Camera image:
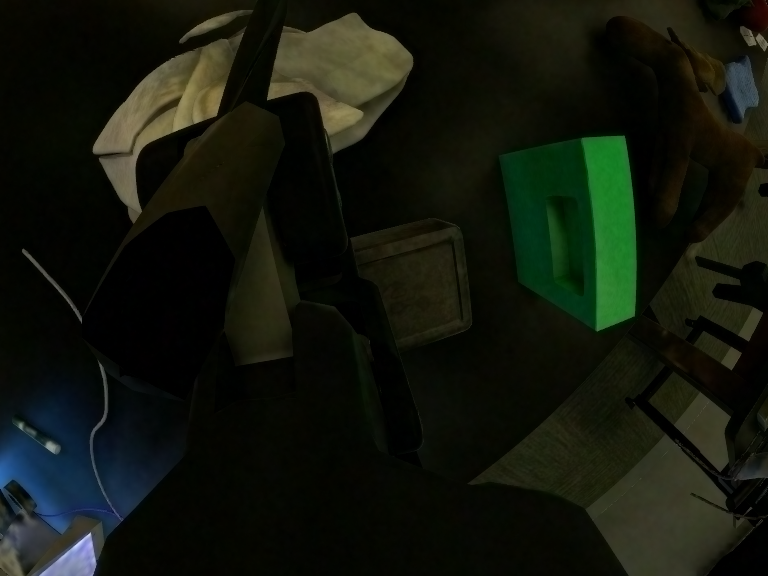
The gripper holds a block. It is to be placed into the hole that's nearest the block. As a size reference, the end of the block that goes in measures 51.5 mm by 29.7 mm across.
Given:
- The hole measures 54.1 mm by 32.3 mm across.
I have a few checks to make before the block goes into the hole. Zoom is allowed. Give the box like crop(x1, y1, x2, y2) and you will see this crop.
crop(370, 80, 670, 380)
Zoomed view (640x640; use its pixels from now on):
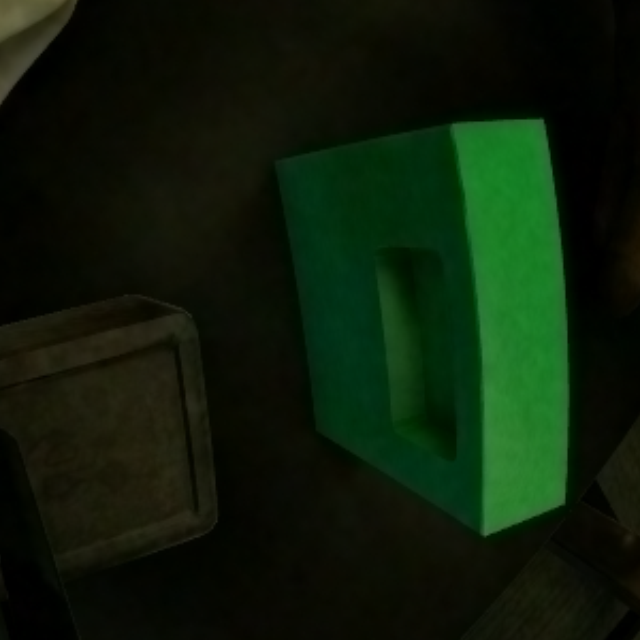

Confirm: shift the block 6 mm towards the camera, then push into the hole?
Not yet. That move goes the wrong way. Tilt the block's rear end 2 degrees up in the image and 9 degrees away from the camera, pivoting on its leading end. Twist it 5 degrees counterclockwise, as seen from its rear end. Move the block 6 mm away from the camera. Then slide it straight in.
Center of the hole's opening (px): x=416, y=350
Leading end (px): x=186, y=406
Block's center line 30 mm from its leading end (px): x=61, y=442
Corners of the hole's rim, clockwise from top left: x=372, y=244, x=441, y=249, x=457, y=465, x=392, y=432
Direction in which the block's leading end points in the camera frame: [0.95, -0.27, 0.16]

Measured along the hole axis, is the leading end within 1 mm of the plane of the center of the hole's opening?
No
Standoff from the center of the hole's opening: 66 mm
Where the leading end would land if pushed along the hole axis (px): x=427, y=347
